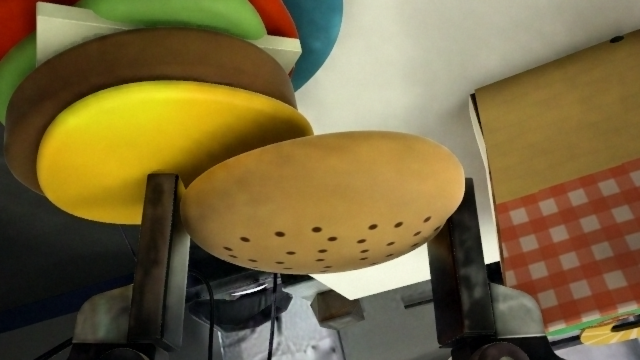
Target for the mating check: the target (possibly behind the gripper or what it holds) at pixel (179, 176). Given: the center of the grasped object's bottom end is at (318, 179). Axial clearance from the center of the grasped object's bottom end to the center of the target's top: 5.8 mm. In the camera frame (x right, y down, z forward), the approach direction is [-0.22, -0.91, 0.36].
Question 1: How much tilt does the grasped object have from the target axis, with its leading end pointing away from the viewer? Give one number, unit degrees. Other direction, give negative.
-1.6
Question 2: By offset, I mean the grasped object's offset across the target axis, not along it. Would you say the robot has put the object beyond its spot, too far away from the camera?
Yes
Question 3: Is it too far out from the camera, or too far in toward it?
Too far out from the camera, 4 mm.
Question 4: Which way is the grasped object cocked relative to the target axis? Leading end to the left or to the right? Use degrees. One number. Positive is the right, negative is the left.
5.8
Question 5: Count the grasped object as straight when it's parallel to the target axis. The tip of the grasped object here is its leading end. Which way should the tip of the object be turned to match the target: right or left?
Left
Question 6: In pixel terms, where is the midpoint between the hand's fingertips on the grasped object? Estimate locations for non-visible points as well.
(309, 169)
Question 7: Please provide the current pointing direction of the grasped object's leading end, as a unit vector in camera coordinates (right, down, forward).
[-0.12, -0.93, 0.35]
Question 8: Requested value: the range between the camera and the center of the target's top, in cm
13.5 cm
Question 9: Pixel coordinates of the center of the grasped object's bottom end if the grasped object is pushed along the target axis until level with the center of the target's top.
(313, 158)
